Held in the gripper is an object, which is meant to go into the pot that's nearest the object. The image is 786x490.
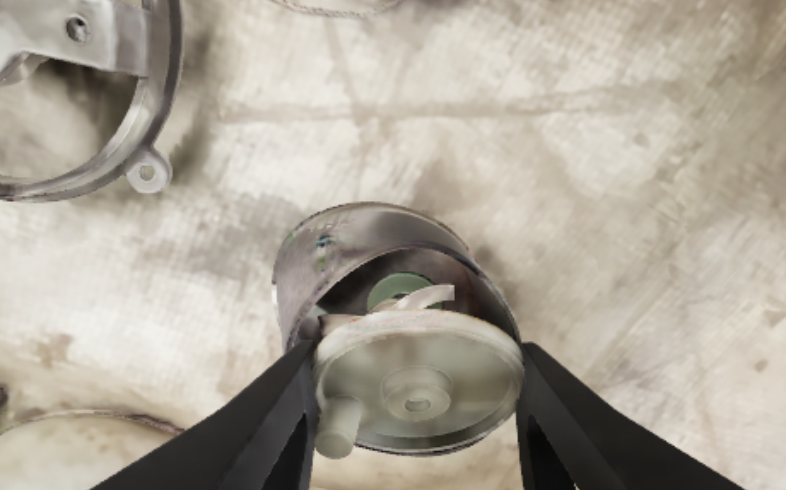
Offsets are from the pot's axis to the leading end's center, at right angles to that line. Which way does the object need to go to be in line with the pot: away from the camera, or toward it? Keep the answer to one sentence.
It needs to go away from the camera.
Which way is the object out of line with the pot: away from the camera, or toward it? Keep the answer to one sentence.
It is out of line toward the camera.
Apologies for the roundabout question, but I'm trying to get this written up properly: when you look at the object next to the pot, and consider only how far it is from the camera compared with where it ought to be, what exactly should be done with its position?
Move it farther from the camera
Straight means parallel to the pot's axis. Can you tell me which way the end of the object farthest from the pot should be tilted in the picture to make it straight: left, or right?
Right
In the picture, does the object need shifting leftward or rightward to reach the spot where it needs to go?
It needs shifting leftward.
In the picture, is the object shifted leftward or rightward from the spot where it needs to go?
It's shifted rightward.
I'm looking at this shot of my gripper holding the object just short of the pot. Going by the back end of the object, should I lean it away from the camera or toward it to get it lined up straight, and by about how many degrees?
Toward the camera, 18°
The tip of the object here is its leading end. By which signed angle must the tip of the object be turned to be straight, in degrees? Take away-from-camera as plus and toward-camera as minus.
+18°
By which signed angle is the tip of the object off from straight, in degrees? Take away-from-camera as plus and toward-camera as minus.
-18°
